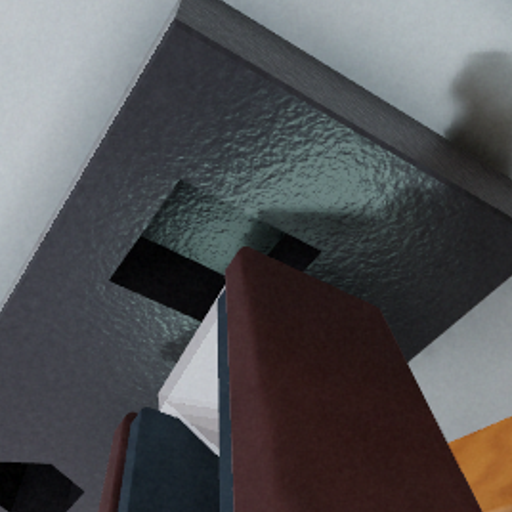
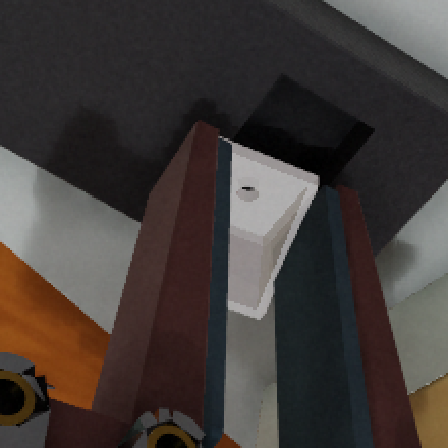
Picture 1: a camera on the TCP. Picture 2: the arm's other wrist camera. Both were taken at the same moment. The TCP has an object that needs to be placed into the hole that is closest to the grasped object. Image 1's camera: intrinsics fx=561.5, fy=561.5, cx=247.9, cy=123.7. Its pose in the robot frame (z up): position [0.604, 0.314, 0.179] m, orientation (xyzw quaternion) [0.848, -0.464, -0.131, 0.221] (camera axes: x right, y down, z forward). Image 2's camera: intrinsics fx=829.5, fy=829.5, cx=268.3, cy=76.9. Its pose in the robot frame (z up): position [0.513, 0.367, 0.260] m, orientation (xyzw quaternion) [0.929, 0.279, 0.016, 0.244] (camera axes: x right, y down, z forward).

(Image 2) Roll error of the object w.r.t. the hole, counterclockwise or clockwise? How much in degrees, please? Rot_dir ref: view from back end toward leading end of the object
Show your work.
Across its leading end, its midline runs from x=195, y=170 to x=291, y=207
Matched to the hole, that would run from x=197, y=168 to x=289, y=209
So it's rolled about 4° counterclockwise
So: 4 degrees counterclockwise

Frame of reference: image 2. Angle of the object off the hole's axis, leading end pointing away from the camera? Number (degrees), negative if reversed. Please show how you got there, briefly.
Leading end at x=244, y=189
10 mm back along its center line: x=239, y=230
If it were straight, that would be at x=237, y=220
The difference has a component of 9.9 px away from the camera
At about 4.26 px/mm, that's 9.9 / 4.26 = 2.3 mm
Its back end leans asin(2.3 / 10) = 13° that way, so its leading end points towards the camera
So: -13

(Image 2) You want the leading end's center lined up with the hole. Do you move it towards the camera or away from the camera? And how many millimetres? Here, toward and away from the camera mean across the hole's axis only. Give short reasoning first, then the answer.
Image 2: leading end at x=244, y=189, hole at x=297, y=142
Image 1: leading end at x=261, y=354, hole at x=212, y=266
Let g be the gap along the axis, d the offset away from image 2's camera, and s the offset to the right in image 2
s ≈ -8.5 mm
In image 2 it looks 10.6 mm out along the axis: 0.53 g + 0.84 d + 0.04 s = 10.6
In image 1 it looks 11.4 mm out along the axis: 0.7 g + 0.04 d - 0.72 s = 11.4
Solving: g = 7.1 mm, d = 8.6 mm
So: 8.6 mm towards
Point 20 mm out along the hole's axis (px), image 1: x=200, y=394
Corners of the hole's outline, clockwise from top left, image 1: x=180, y=178, x=322, y=251, x=240, y=339, x=108, y=280
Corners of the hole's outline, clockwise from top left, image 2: x=281, y=73, x=375, y=130, x=311, y=206, x=221, y=154
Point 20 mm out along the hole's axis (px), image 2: x=288, y=202
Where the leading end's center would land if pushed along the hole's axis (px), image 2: x=249, y=169
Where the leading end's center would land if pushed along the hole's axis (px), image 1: x=260, y=314
